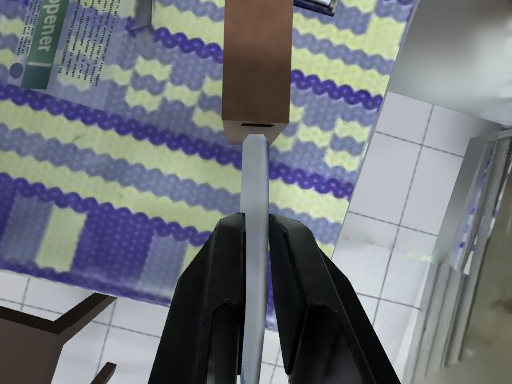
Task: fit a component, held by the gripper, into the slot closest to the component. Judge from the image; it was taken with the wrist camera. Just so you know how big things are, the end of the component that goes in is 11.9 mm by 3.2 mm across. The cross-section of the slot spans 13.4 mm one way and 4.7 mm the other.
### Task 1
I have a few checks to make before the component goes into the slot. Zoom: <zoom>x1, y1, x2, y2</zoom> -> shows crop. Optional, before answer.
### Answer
<zoom>170, 110, 340, 280</zoom>
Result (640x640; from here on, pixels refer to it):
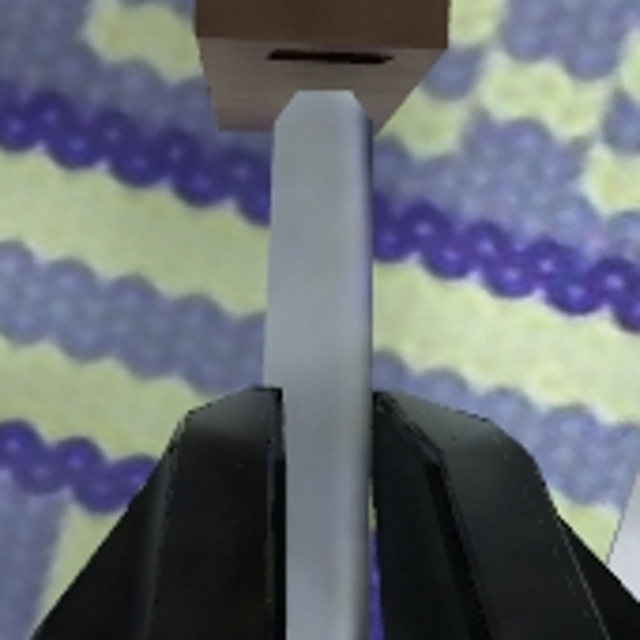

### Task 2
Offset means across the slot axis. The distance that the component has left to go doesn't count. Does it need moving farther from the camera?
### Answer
No.

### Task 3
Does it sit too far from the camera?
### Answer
Yes.

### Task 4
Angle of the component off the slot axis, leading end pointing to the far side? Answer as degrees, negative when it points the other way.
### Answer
6.7

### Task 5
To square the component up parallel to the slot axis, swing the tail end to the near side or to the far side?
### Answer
Far side

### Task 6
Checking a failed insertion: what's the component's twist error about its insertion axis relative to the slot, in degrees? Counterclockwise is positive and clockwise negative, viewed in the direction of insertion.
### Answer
11.2°

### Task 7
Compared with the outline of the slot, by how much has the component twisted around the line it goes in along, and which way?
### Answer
Anticlockwise, 11.2°.

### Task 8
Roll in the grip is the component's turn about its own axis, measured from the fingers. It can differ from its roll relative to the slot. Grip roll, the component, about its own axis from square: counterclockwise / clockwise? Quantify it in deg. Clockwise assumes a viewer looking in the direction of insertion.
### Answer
11.5° counterclockwise
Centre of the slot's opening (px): (329, 57)
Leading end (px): (324, 93)
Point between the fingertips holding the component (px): (323, 406)
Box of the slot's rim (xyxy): [265, 49, 395, 64]
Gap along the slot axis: 0.003 m
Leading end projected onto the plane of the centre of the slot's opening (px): (325, 64)
